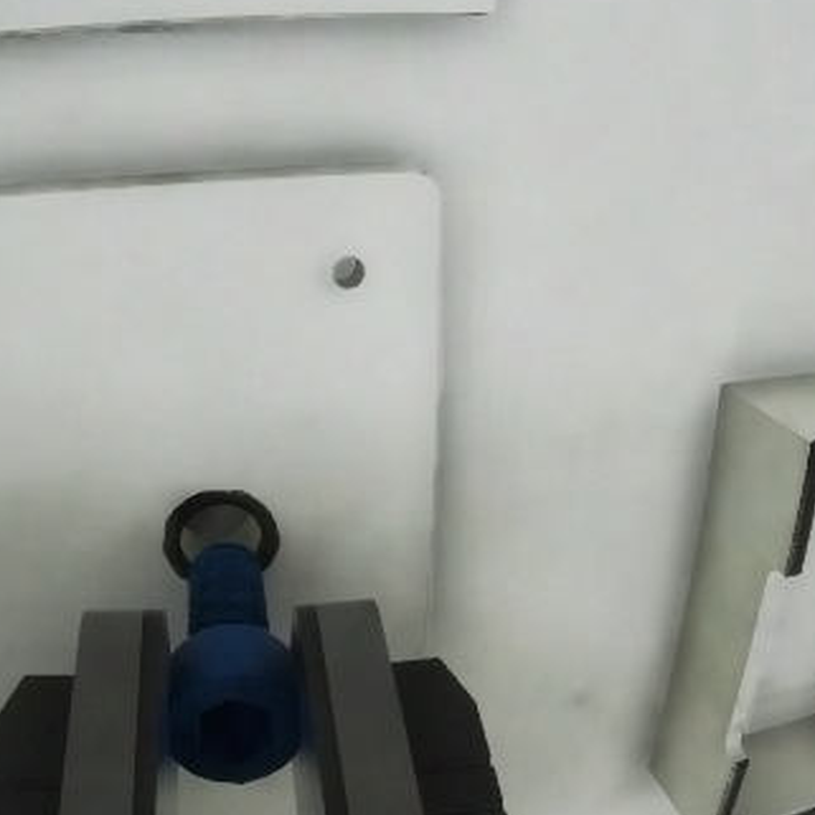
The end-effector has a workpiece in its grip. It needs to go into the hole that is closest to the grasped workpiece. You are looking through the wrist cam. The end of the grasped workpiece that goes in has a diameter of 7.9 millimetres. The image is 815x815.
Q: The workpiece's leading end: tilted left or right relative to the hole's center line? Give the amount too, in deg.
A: right, 4°
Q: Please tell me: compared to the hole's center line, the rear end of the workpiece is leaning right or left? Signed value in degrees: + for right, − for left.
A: -4
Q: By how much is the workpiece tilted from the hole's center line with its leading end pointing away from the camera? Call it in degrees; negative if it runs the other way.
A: 1
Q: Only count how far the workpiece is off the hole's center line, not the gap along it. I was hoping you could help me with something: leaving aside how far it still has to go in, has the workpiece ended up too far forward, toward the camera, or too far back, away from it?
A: back
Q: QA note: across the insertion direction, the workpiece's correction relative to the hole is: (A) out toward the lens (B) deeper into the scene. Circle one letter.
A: A
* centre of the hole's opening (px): (221, 540)
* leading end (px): (225, 571)
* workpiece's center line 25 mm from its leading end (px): (233, 712)
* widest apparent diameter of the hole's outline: 82 px
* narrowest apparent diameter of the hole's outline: 70 px
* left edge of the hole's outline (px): (180, 548)
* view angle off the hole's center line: 29°
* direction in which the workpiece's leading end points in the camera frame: [-0.01, -0.26, 0.97]
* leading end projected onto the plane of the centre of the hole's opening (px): (223, 562)
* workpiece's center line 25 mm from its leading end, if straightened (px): (252, 714)
